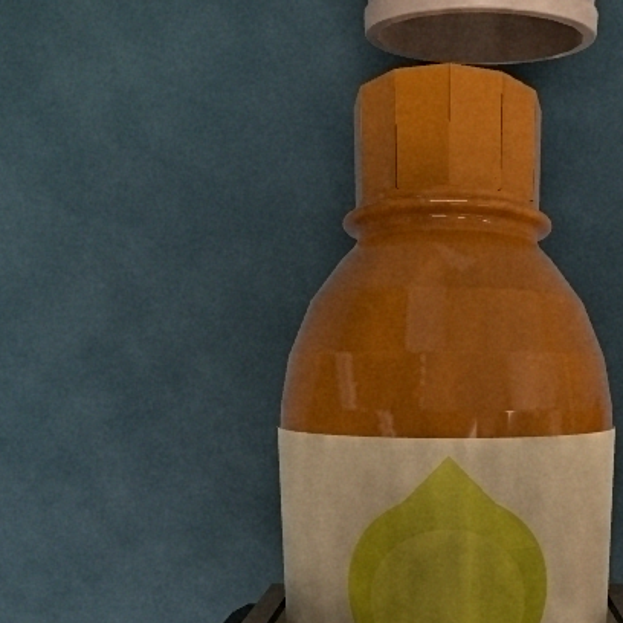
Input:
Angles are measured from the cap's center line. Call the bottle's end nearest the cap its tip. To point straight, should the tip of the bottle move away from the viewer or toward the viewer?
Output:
toward
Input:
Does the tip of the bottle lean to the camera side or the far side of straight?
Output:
It leans to the far side, by 14°.
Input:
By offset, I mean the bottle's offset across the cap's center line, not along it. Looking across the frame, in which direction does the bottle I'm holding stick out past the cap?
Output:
To the left.
